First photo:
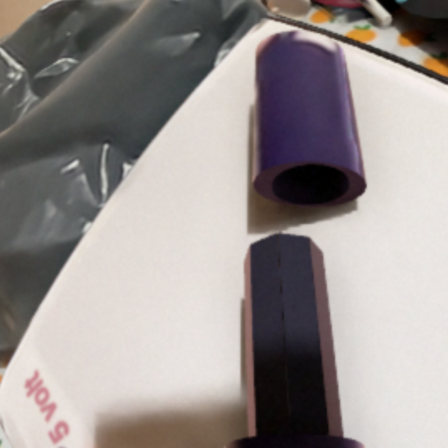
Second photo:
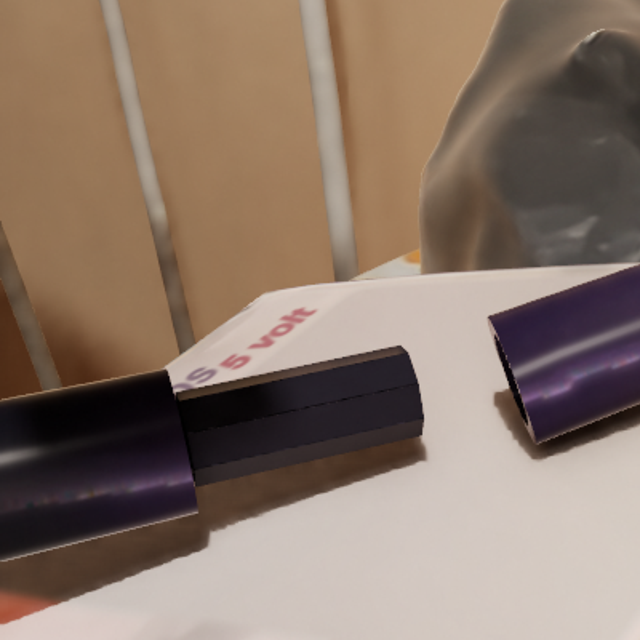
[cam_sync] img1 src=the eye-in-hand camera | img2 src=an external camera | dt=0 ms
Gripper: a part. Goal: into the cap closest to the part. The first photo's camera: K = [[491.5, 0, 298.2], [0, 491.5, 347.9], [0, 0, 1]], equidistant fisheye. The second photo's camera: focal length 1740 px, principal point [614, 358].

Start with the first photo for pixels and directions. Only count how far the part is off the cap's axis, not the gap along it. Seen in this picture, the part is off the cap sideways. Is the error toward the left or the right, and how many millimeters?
Toward the left, 5.5 mm
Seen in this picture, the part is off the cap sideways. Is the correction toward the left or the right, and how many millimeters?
Toward the right, 5.5 mm
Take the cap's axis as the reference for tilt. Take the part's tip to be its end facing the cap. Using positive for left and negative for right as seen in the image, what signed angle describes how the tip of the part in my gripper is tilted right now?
2°
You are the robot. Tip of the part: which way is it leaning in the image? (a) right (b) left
b
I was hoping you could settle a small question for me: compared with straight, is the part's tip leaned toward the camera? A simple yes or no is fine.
No
